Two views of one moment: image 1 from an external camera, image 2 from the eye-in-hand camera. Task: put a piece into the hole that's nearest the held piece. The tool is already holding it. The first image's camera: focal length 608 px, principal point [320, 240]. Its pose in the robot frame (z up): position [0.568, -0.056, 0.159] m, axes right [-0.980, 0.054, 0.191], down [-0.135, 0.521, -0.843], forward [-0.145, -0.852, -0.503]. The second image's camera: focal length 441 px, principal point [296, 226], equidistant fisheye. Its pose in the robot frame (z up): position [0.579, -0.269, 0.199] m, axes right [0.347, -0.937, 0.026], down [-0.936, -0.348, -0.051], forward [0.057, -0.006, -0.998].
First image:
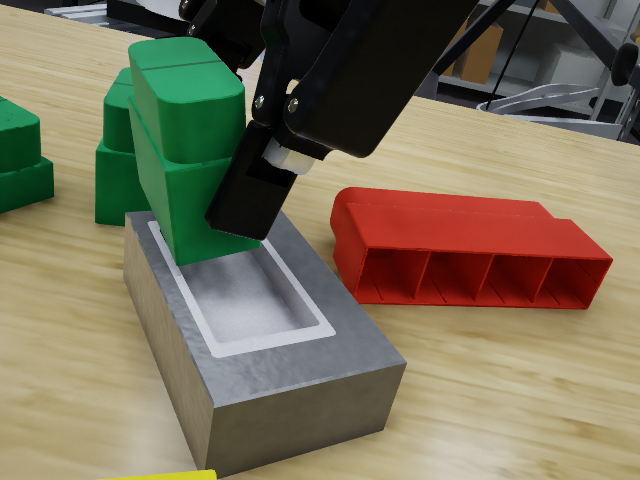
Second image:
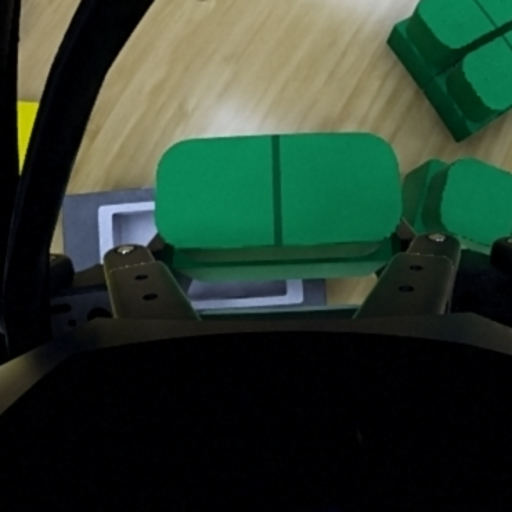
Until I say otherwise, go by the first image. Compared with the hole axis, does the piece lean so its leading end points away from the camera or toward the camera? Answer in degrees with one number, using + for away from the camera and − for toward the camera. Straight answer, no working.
4
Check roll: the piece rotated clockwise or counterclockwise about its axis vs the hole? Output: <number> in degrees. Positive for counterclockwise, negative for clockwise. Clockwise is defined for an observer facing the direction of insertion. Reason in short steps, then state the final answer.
Across its leading end, its midline runs from [156, 219] to [234, 203]
Matched to the hole, that would run from [156, 220] to [233, 203]
So it's rolled about 2° clockwise
So: -2
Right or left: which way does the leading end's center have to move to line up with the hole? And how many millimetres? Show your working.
Leading end at [196, 211], hole at [234, 273]
Gap along the axis ≈ 6.4 mm
Pushed straight in, it lands at [194, 225]
Its miss has a component of 44.9 px left
Scale that way ≈ 2.69 px/mm
Offset = 44.9 / 2.69 = 16.7 mm
So: right, 16.7 mm
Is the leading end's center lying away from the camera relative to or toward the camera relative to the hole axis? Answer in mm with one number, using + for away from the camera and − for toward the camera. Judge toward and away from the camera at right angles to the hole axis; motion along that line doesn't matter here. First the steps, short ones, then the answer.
Leading end at [196, 211], hole at [234, 273]
Gap along the axis ≈ 6.4 mm
Pushed straight in, it lands at [194, 225]
Its miss has a component of 42.6 px away from the camera
Scale that way ≈ 1.43 px/mm
Offset = 42.6 / 1.43 = 29.8 mm
So: 29.8
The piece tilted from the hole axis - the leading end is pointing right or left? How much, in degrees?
right, 9 deg
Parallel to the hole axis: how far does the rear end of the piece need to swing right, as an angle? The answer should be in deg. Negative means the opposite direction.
9
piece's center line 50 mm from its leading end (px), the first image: [184, 89]
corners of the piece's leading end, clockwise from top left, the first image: [139, 180], [211, 167], [262, 247], [176, 267]
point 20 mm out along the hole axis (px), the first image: [241, 225]
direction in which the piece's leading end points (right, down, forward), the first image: [-0.04, 0.81, 0.59]
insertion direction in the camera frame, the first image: [-0.19, 0.84, 0.50]
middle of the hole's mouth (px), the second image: [195, 253]
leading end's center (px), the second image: [283, 237]
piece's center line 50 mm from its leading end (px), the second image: [278, 197]
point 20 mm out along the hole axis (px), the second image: [183, 254]
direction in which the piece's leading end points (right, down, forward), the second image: [0.00, 0.22, 0.98]
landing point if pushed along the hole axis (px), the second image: [283, 237]
